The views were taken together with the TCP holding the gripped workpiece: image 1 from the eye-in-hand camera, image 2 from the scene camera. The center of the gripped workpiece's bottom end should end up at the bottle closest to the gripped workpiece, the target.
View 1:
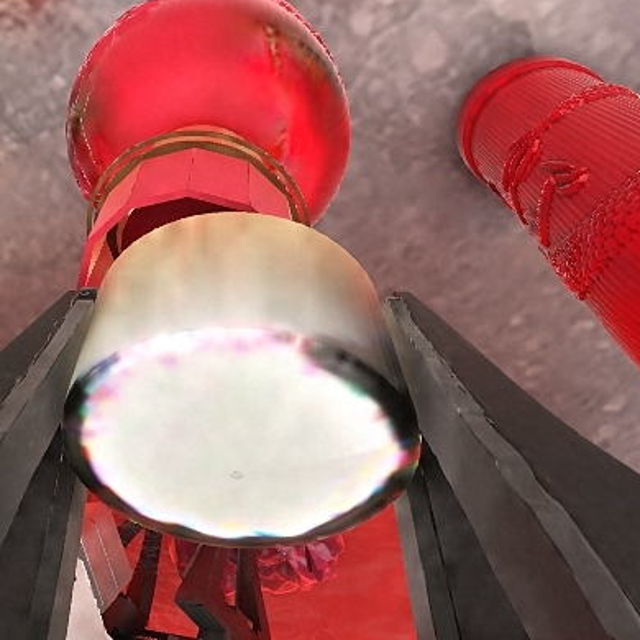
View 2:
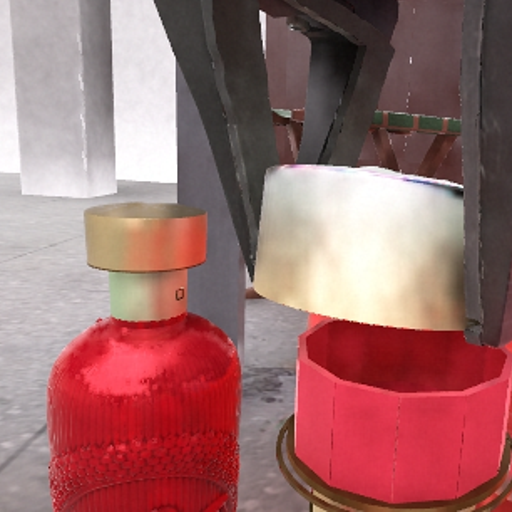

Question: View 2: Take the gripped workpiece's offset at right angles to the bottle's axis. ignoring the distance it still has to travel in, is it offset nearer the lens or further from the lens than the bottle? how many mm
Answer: further from the lens, 4 mm
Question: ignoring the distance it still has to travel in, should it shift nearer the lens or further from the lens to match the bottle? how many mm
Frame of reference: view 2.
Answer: nearer the lens, 4 mm
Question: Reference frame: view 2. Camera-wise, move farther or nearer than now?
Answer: Nearer
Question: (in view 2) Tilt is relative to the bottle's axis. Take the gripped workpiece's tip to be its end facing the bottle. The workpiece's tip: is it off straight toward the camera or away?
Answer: Toward, by 8°.
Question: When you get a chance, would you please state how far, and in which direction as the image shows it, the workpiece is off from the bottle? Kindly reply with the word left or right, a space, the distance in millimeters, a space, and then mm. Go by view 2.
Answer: left 6 mm
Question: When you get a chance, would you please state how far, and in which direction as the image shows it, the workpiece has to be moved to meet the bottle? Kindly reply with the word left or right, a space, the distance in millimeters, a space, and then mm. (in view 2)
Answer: right 6 mm
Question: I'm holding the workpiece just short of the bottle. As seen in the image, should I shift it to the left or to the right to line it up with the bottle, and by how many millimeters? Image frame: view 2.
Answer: To the right, 6 mm
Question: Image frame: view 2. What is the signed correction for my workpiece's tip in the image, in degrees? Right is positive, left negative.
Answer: 5°
